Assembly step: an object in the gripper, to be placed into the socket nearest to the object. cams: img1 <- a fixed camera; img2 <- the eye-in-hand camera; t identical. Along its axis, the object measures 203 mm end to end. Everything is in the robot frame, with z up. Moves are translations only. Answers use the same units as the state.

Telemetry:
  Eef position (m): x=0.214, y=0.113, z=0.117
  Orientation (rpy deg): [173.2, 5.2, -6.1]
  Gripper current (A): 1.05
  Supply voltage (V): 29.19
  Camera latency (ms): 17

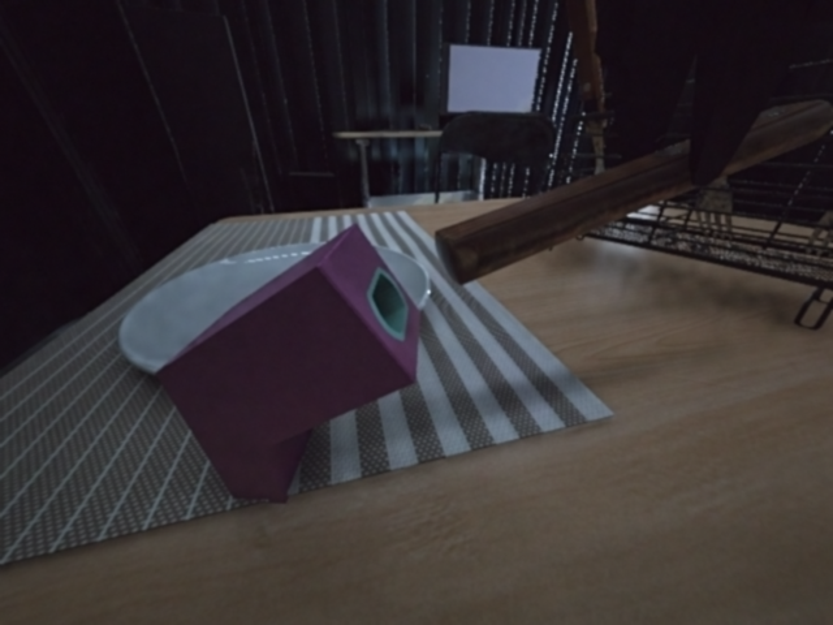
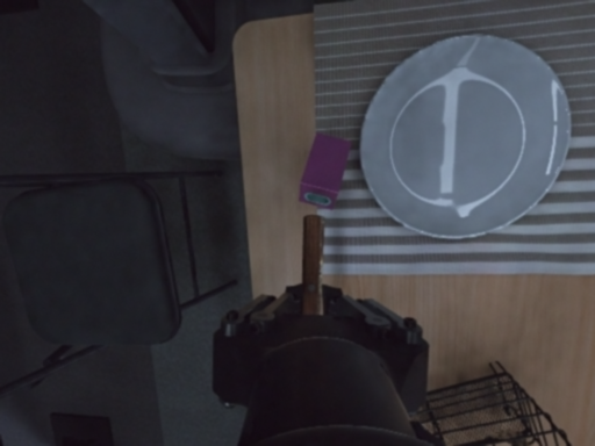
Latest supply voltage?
29.19 V
